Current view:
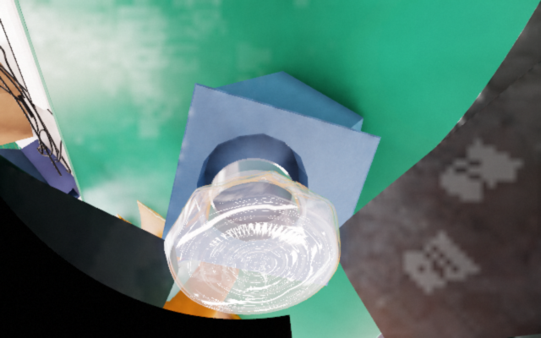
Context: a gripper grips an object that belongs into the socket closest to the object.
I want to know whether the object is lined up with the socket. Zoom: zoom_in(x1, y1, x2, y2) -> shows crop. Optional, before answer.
zoom_in(160, 70, 380, 290)
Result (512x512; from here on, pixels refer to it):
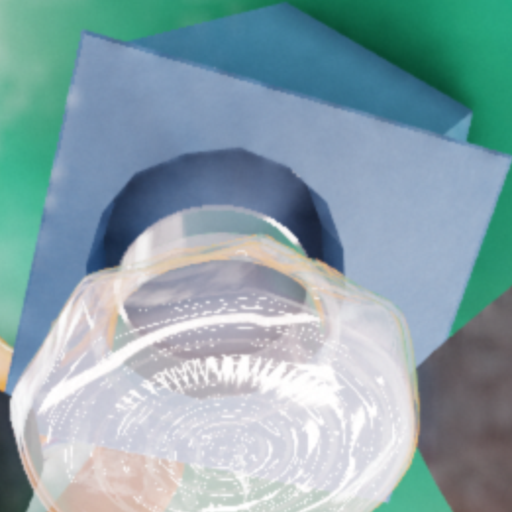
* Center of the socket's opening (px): (218, 279)
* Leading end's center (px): (215, 291)
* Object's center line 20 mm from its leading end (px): (220, 357)
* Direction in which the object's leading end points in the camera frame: [-0.10, -0.51, 0.85]
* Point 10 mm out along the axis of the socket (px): (220, 294)
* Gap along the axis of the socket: 8.2 mm
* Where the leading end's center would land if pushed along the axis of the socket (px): (214, 280)
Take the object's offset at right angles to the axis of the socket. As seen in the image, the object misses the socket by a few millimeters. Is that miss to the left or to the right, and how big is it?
To the left, 0.9 mm
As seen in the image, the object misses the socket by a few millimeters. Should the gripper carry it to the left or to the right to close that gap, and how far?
To the right, 0.9 mm
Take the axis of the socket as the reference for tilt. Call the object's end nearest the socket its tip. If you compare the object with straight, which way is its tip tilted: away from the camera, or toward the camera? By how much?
Toward the camera, 18.1 degrees
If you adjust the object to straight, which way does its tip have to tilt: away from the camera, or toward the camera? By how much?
Away from the camera, 18.1 degrees
